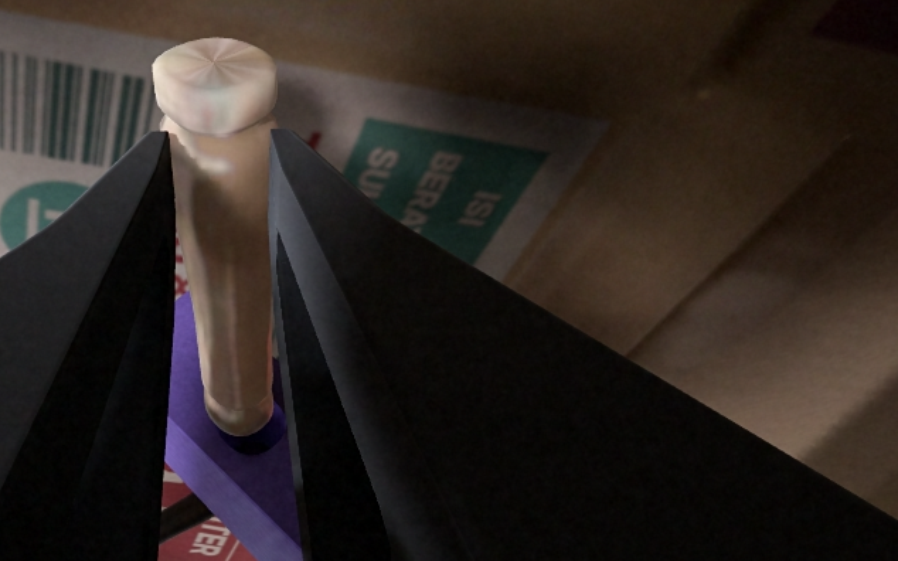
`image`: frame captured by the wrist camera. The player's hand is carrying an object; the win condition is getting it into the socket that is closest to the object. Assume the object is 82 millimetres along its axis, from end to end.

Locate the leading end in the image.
(238, 405)
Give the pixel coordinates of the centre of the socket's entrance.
(249, 420)
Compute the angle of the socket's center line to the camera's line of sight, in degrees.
31°
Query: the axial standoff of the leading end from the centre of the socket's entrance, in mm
1.9 mm
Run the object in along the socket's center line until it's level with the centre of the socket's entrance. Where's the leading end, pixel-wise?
(239, 410)
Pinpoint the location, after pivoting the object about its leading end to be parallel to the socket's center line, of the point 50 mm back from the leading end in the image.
(220, 236)
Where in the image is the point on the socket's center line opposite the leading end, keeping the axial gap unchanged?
(249, 415)
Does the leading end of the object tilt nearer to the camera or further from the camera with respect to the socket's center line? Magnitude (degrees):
0°
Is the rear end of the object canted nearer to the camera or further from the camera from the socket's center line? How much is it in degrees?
0°
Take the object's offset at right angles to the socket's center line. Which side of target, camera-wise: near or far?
Far.
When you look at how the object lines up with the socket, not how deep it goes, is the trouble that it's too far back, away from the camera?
Yes
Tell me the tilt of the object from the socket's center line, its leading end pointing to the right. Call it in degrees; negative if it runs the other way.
-1
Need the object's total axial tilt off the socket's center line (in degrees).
1°
